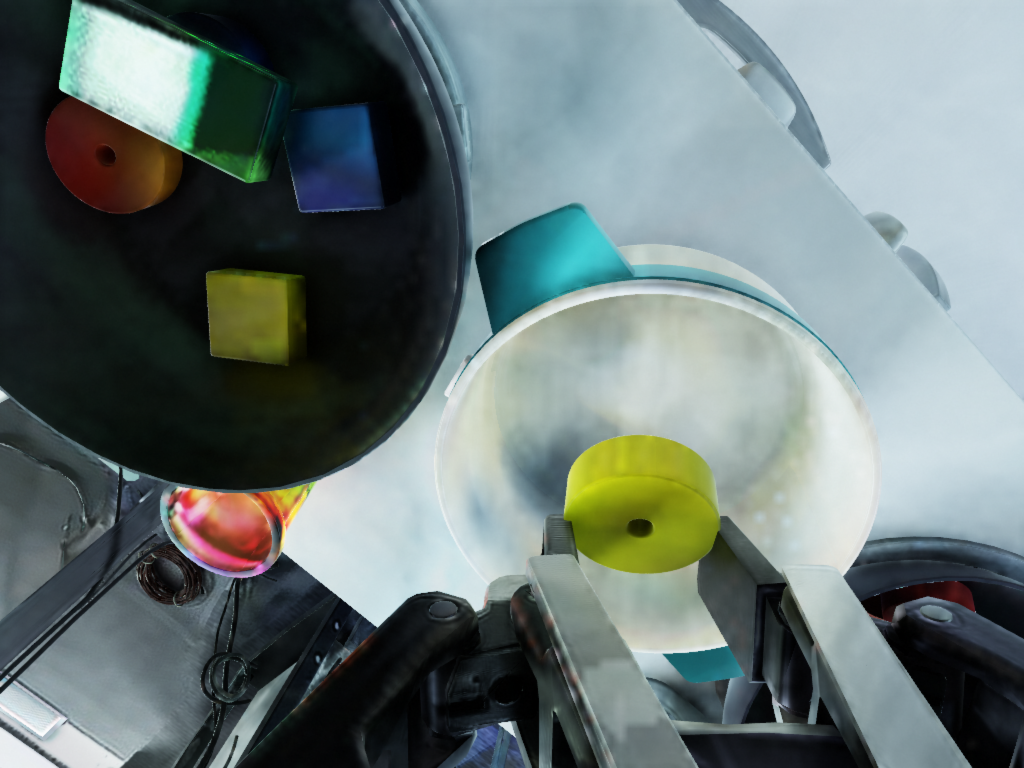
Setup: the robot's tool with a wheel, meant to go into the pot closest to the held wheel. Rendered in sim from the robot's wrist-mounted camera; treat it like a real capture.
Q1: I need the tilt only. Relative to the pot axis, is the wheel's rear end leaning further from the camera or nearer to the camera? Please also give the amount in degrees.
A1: 13 deg further
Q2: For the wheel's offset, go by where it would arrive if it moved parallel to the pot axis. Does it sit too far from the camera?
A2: No.
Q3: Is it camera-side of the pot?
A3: Yes.
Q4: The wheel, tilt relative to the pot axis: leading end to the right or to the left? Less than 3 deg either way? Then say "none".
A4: none
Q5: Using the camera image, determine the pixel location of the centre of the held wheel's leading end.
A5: (640, 486)
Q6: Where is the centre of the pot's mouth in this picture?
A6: (643, 494)
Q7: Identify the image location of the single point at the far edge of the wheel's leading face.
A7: (640, 533)
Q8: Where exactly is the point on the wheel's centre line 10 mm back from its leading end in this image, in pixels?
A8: (640, 517)
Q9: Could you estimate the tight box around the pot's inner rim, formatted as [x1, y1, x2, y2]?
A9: [441, 295, 872, 649]
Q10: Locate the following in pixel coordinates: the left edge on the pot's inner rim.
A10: (443, 490)
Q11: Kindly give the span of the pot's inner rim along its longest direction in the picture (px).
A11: 431
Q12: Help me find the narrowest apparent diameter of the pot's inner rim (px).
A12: 353
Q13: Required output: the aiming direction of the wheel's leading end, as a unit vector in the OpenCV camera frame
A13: [0.15, -0.62, 0.77]
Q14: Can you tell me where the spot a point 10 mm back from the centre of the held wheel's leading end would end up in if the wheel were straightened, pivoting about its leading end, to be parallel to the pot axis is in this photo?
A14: (640, 510)
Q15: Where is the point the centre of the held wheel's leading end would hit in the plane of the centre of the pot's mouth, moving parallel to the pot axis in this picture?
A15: (639, 454)
